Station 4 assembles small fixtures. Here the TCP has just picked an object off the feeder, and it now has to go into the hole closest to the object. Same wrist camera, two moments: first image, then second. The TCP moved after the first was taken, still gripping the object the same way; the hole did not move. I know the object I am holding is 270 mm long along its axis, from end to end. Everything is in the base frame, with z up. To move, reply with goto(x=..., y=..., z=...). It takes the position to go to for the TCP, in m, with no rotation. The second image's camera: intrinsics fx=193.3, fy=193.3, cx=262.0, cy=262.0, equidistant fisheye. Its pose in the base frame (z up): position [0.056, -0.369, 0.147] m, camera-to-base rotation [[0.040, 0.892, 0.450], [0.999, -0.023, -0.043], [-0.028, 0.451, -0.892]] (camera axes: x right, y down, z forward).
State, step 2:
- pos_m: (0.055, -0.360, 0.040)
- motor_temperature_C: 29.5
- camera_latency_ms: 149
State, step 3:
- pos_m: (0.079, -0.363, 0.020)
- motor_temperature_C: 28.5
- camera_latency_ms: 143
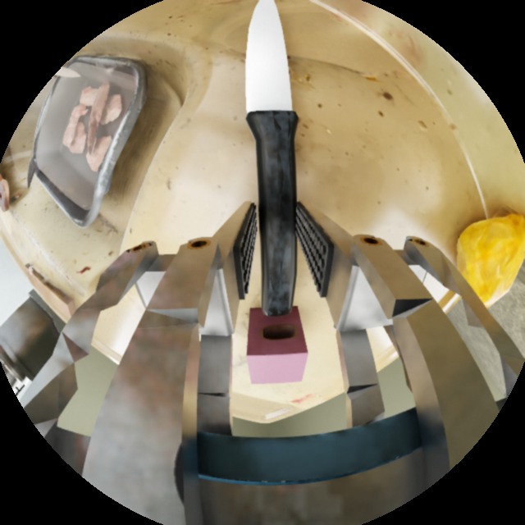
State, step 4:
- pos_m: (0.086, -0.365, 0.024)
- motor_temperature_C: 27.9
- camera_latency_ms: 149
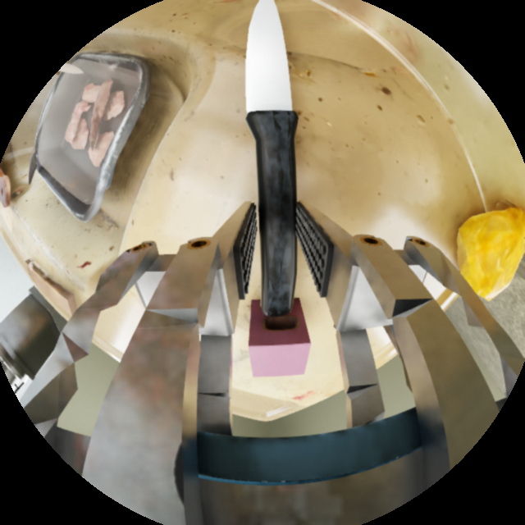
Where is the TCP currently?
(0.086, -0.365, 0.024)
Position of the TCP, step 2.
(0.055, -0.360, 0.040)
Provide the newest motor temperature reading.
27.9 C
